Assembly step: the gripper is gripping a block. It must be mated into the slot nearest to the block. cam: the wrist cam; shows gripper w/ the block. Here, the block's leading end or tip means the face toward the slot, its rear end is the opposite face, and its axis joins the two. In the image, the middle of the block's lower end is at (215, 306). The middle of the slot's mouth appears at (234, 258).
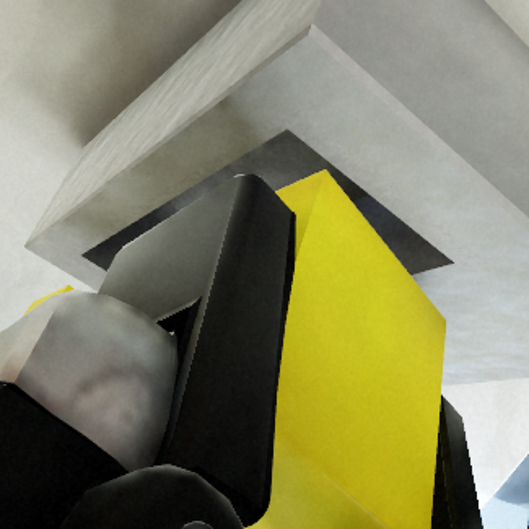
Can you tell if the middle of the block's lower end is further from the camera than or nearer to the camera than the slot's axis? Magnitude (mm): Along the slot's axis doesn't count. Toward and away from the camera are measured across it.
0 mm
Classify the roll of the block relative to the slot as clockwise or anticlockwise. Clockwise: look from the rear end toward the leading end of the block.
Clockwise
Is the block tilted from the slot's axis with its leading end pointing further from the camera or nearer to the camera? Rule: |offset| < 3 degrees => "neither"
Further
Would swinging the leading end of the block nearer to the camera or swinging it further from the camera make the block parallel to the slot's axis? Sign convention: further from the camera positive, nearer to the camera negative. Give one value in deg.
-14
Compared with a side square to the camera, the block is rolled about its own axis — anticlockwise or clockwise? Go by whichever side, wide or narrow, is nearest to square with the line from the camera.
Clockwise
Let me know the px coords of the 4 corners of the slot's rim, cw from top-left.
(80, 255), (287, 128), (455, 263), (204, 331)
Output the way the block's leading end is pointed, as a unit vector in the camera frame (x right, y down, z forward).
[0.27, -0.66, 0.70]
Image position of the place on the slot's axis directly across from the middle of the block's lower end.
(215, 305)
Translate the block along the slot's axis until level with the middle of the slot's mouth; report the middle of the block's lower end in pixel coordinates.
(234, 259)
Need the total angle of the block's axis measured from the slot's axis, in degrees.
14 degrees
